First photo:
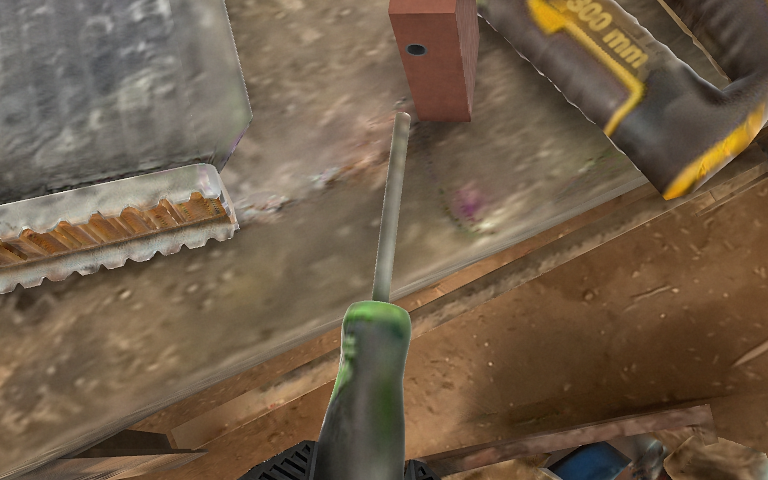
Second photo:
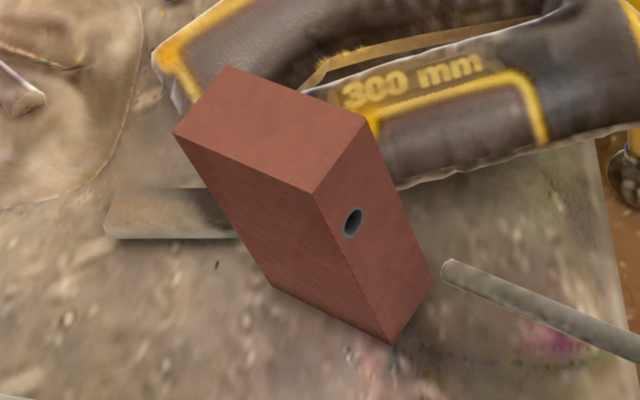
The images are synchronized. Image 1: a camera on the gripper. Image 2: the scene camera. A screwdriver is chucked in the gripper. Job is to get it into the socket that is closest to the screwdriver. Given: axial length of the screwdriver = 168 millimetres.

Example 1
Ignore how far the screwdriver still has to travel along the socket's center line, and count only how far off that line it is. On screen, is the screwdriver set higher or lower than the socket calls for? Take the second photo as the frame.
lower
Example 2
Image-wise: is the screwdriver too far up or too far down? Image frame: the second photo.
Too far down
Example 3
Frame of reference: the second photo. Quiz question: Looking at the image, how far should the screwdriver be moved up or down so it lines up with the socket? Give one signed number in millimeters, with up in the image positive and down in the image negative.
+1.2 mm
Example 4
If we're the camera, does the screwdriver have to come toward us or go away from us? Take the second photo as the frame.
away from us
